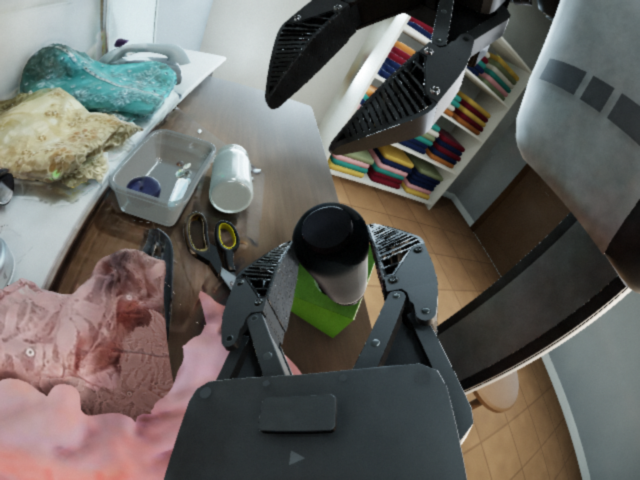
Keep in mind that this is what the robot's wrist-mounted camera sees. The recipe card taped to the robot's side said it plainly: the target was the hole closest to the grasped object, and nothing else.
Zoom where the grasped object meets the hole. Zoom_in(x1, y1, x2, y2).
zoom_in(270, 190, 440, 360)
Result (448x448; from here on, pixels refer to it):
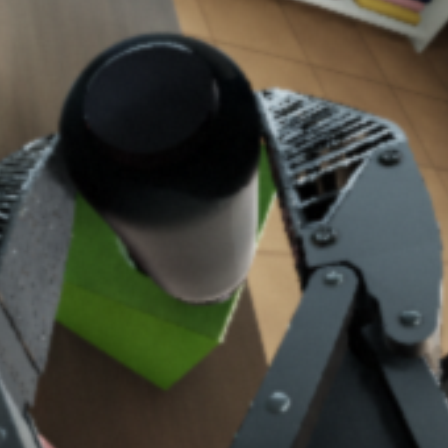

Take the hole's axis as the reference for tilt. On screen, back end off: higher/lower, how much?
Higher, 10°

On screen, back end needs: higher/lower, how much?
Lower, 10°

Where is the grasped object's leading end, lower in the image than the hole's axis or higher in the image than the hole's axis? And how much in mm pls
Lower, 14.2 mm

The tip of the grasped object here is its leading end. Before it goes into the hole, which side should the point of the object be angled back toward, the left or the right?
It should be angled back toward the left.

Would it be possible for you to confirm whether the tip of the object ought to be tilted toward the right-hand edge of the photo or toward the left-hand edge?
It ought to be tilted toward the left-hand edge.

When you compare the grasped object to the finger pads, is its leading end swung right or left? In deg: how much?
Left, 4°

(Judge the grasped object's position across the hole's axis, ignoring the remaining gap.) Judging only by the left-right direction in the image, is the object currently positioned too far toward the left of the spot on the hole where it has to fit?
No
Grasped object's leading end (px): [202, 259]
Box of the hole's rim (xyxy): [114, 172, 223, 280]
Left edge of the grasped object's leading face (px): [154, 260]
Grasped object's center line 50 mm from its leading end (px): [188, 216]
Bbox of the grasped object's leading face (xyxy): [154, 213, 251, 306]
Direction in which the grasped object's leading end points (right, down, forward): [0.18, 0.43, 0.88]
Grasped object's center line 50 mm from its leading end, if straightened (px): [196, 242]
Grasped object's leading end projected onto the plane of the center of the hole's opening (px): [203, 260]
